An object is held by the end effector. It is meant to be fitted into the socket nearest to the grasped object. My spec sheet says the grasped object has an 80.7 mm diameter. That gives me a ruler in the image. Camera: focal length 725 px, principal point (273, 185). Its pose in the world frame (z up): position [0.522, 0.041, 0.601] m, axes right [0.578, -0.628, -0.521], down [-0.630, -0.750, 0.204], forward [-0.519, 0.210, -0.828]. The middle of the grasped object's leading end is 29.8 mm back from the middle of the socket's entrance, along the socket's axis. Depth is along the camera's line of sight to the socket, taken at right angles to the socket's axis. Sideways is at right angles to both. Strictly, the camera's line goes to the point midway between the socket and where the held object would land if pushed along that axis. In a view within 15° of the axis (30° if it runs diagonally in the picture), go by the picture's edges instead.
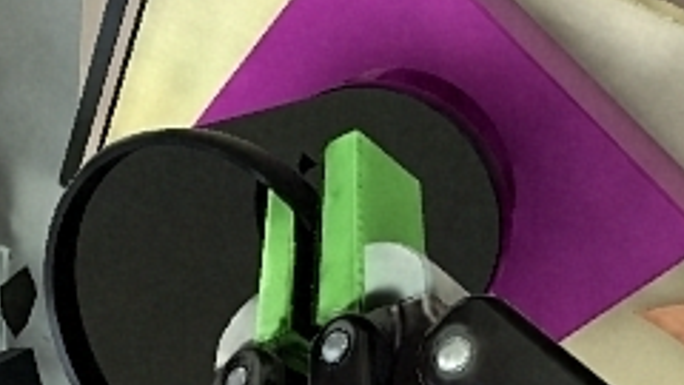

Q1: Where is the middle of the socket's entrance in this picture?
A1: (394, 186)
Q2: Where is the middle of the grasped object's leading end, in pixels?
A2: (379, 211)
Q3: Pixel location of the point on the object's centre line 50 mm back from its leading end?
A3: (300, 259)
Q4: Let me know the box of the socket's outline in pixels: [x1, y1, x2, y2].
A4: [293, 67, 515, 298]
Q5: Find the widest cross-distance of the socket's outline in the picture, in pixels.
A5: 237 px
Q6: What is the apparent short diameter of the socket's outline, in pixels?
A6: 215 px
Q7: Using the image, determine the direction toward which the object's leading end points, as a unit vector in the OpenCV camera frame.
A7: [0.51, -0.21, 0.83]
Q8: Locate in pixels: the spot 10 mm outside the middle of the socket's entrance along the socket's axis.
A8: (383, 192)
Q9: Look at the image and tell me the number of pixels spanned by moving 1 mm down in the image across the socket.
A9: 2.9
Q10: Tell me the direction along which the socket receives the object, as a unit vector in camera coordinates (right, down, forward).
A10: [0.52, -0.20, 0.83]
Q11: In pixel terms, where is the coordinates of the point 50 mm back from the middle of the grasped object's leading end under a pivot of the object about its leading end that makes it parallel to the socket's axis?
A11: (299, 258)
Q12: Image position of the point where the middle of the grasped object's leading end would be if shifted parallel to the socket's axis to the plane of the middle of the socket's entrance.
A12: (414, 191)
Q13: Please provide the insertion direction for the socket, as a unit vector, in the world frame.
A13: [0.00, 0.00, -1.00]
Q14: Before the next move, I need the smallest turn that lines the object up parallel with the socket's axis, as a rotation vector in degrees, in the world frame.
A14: [-1, 0, 0]
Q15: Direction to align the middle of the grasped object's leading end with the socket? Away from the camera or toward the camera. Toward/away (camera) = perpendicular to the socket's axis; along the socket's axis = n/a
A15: Away
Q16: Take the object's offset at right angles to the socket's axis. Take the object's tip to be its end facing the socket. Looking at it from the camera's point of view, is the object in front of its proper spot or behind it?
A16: front
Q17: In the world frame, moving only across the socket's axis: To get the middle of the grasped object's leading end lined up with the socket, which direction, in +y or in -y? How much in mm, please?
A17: +y, 5.6 mm
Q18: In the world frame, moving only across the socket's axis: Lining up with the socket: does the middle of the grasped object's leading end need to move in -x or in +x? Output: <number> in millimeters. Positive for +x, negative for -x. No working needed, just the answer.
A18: -4.4
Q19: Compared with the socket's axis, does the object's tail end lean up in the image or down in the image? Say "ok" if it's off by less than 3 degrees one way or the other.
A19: ok
